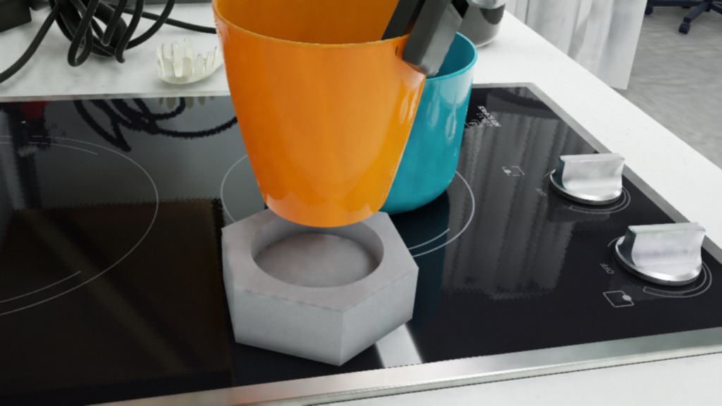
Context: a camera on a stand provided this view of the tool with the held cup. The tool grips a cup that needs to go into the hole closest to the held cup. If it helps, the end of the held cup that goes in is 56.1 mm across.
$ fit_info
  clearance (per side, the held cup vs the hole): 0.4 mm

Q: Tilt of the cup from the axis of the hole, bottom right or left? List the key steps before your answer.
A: Bottom at (324, 191)
50 mm back along its center line: (325, 78)
If it were straight, that would be at (330, 74)
The difference has a component of 4.7 px left
At about 2.73 px/mm, that's 4.7 / 2.73 = 1.7 mm
Its upper end leans asin(1.7 / 50) = 2° that way, so its bottom points right
Answer: right

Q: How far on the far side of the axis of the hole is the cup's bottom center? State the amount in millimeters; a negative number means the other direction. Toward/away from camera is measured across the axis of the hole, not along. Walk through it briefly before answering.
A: Bottom at (324, 191), hole at (317, 246)
Gap along the axis ≈ 28.5 mm
Pushed straight in, it lands at (322, 249)
Its miss has a component of 2.6 px toward the camera
Scale that way ≈ 1.34 px/mm
Offset = 2.6 / 1.34 = 1.9 mm
Answer: -1.9

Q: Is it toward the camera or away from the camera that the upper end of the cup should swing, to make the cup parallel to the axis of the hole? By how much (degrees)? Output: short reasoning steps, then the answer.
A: If it were straight, the cup would be seen about 60° from end-on
It's seen about 56° from end-on
Its upper end leans 60 - 56 = 4° toward the camera, so its bottom points away from the camera
Answer: away, 4°
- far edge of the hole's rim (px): (319, 211)
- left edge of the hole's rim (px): (250, 243)
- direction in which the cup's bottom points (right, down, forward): [-0.03, 0.82, 0.57]
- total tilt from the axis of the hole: 5°
